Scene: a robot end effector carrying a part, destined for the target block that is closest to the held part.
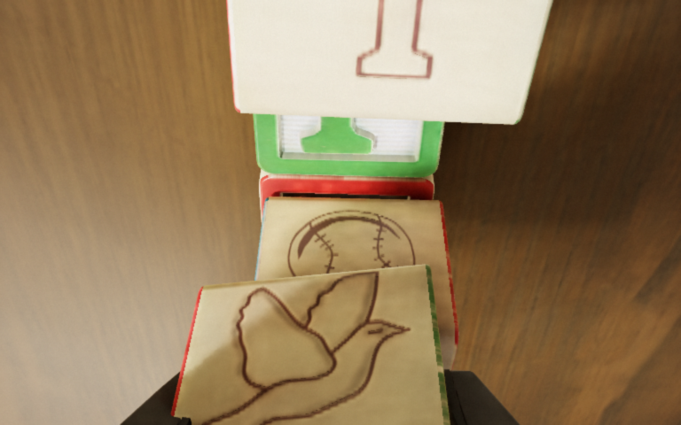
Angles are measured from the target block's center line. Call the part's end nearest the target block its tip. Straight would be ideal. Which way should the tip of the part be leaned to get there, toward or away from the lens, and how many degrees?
Toward the lens, 4.8°

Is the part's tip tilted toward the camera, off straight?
No.

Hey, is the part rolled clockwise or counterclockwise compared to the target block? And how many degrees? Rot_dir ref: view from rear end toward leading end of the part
Counterclockwise, 9.6°

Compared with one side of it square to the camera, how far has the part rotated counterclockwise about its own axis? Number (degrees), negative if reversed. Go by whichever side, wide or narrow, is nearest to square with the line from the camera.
9.8

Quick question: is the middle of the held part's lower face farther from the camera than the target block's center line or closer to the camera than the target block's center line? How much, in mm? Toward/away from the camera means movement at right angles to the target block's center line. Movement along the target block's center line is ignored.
Farther, 19.6 mm

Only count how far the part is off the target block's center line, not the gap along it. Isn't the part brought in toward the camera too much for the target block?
No

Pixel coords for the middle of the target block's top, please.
[349, 103]

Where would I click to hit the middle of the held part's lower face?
[330, 342]

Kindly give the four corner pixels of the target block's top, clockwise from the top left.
[243, 11], [462, 17], [437, 180], [255, 175]

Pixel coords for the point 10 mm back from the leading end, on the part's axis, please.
[329, 401]

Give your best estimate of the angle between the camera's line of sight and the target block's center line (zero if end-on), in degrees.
35.6°

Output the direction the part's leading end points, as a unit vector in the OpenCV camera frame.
[0.01, -0.63, 0.77]

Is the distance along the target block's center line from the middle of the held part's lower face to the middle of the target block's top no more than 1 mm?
No

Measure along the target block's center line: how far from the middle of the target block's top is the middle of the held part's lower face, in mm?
30.5 mm

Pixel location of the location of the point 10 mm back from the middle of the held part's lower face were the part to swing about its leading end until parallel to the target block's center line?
[328, 404]

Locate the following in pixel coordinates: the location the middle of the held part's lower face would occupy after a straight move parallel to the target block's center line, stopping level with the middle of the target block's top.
[334, 196]
